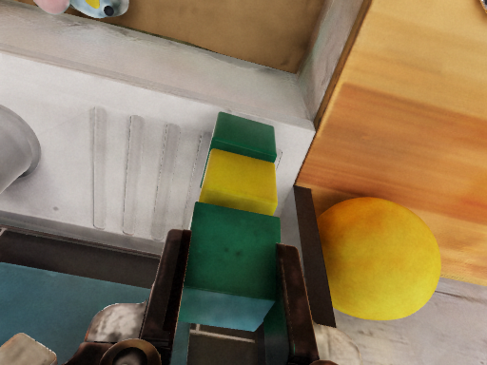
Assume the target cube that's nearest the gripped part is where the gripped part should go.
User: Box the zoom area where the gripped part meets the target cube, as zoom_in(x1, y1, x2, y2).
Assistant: zoom_in(70, 105, 330, 365)
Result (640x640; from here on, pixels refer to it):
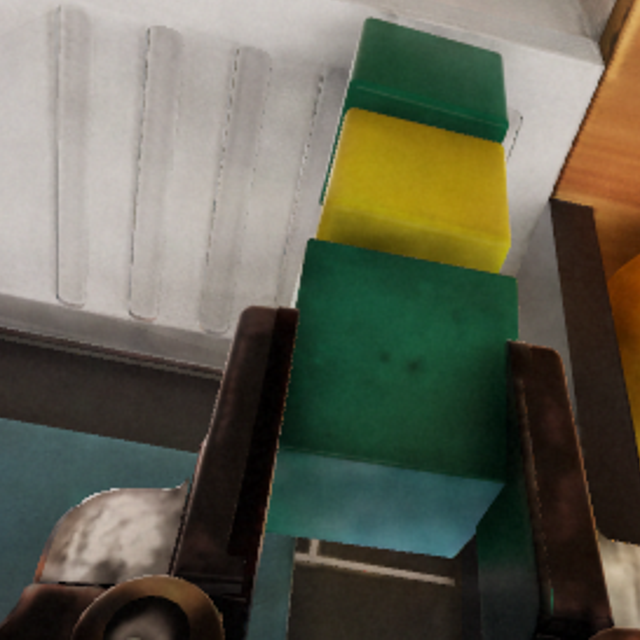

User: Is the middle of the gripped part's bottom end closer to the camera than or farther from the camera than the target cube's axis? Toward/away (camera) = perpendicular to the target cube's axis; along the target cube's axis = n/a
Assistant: closer

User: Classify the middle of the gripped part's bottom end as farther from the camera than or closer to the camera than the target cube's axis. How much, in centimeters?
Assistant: 0.51 cm closer

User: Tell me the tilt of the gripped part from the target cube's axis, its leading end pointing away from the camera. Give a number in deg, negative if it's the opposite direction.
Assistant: -13.3

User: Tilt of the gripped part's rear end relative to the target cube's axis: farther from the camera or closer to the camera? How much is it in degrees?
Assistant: 13.3° farther

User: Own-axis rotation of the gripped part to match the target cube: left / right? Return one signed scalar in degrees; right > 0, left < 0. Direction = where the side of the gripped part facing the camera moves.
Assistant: -0.1

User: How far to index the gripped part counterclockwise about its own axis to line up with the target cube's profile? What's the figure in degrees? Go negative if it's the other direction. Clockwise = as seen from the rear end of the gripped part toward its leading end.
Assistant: 0.1

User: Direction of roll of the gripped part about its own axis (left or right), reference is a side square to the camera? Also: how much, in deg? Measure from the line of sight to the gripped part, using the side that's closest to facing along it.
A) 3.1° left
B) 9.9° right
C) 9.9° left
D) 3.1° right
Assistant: B

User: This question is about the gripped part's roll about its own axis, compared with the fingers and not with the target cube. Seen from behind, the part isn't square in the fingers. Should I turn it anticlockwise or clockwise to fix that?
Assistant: anticlockwise
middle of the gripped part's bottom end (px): [392, 311]
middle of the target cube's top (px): [396, 295]
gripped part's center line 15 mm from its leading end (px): [383, 405]
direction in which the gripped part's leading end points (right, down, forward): [0.05, -0.76, 0.65]
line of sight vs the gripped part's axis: 57.9°
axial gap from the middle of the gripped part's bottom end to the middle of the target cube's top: 0.89 cm
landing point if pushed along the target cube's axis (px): [395, 271]
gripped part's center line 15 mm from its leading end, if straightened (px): [384, 390]
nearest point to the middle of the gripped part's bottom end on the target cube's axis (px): [392, 335]
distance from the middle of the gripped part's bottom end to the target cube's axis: 0.51 cm
